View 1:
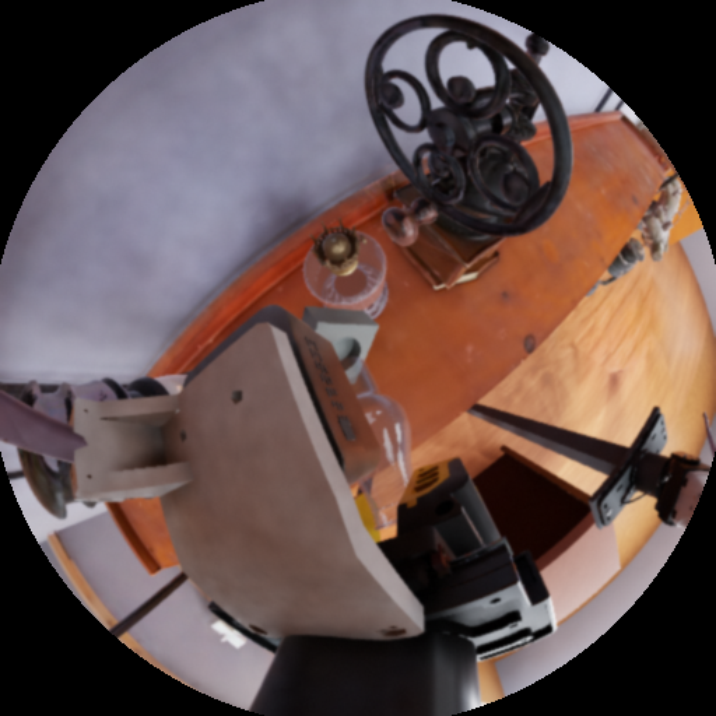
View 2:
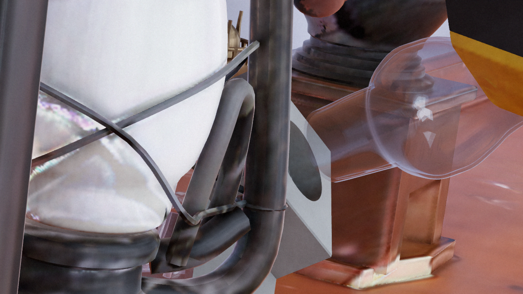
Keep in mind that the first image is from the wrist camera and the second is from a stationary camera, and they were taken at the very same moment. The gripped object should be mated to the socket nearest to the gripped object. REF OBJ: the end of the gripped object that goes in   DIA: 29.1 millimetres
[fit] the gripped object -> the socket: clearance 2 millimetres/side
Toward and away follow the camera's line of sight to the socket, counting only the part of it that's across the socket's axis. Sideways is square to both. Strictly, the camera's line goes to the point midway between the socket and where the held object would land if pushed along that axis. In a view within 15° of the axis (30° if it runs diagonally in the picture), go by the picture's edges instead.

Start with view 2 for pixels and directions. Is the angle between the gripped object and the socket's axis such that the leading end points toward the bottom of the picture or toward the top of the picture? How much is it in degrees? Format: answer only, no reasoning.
up, 3 degrees

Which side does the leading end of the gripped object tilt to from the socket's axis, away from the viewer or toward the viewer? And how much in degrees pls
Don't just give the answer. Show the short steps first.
If it were straight, the gripped object would be seen about 71° from end-on
It's seen about 56° from end-on
Its tail end leans 71 - 56 = 15° toward the viewer, so its leading end points away from the viewer
Final answer: away, 15 degrees
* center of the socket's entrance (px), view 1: (341,356)
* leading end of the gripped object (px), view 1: (346,368)
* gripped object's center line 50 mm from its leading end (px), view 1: (370,433)
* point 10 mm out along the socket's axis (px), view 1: (347,364)
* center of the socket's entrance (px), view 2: (299,159)
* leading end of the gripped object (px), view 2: (327,146)
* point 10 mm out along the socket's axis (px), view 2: (323,149)
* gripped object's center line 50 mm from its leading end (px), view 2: (437,107)
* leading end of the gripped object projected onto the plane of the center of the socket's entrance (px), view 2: (297,158)
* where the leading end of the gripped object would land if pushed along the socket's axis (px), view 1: (338,358)
